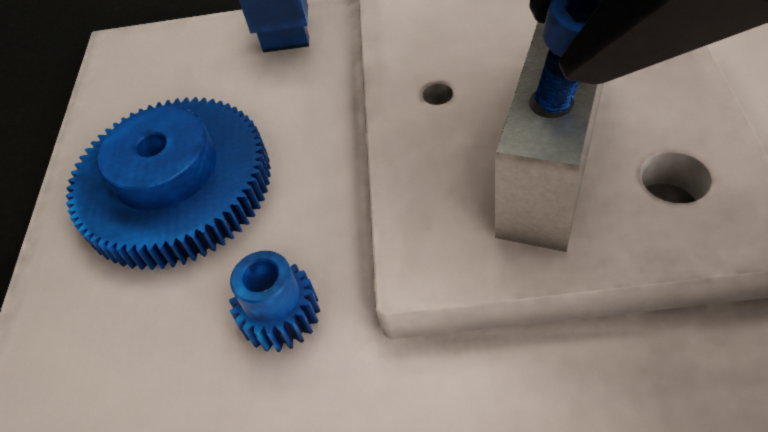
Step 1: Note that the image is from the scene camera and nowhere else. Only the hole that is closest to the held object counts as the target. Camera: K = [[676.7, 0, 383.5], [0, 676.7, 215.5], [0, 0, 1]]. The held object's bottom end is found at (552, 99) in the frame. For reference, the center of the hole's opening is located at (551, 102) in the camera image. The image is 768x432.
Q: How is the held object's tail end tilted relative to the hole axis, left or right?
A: Right
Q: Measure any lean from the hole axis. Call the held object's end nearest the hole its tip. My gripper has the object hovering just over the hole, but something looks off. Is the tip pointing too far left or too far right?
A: Too far left.
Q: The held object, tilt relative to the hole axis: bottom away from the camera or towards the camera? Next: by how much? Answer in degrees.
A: 7° away
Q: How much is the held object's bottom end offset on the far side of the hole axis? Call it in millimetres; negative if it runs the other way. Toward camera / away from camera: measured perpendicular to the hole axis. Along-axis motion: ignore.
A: -1
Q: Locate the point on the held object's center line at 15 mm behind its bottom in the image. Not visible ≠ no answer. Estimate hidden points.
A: (568, 54)
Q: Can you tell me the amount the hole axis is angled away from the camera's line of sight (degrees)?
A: 46
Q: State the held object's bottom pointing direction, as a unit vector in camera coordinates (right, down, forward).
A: [0.01, 0.47, 0.88]
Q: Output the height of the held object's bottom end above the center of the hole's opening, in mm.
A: 1
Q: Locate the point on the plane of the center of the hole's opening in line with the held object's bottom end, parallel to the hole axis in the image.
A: (552, 104)
